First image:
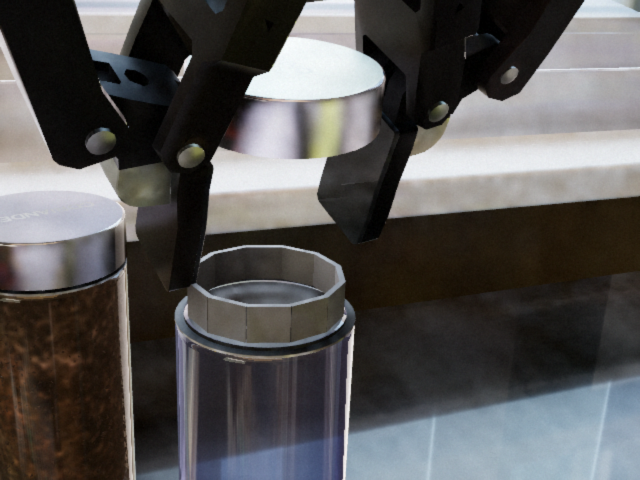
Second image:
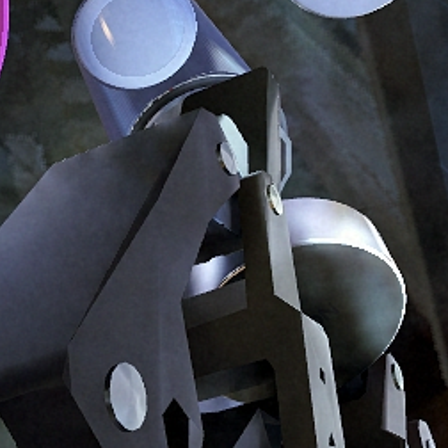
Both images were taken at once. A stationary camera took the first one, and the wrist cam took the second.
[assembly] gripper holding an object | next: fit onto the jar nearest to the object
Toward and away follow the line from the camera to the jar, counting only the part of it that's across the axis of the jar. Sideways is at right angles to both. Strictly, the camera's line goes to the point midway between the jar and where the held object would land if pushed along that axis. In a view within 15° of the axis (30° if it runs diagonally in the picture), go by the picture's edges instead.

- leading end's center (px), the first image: (282, 119)
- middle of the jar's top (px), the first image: (266, 273)
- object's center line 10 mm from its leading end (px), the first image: (285, 75)
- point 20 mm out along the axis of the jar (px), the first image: (268, 192)
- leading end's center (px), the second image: (285, 282)
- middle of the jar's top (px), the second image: (221, 174)
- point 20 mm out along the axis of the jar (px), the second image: (251, 224)
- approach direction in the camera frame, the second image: [-0.41, -0.43, 0.80]
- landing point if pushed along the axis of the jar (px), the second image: (226, 183)
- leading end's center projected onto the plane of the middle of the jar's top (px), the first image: (278, 271)
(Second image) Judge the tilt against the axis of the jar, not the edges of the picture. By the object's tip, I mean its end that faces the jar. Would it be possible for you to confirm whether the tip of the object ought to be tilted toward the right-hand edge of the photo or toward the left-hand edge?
It ought to be tilted toward the left-hand edge.
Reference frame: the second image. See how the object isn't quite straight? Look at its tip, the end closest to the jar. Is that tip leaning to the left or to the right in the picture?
Right
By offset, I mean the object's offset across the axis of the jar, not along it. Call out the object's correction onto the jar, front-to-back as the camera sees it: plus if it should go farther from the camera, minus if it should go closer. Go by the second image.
-3.2 mm
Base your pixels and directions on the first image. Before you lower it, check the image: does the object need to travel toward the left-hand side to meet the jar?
Yes
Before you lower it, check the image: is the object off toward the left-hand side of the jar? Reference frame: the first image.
No
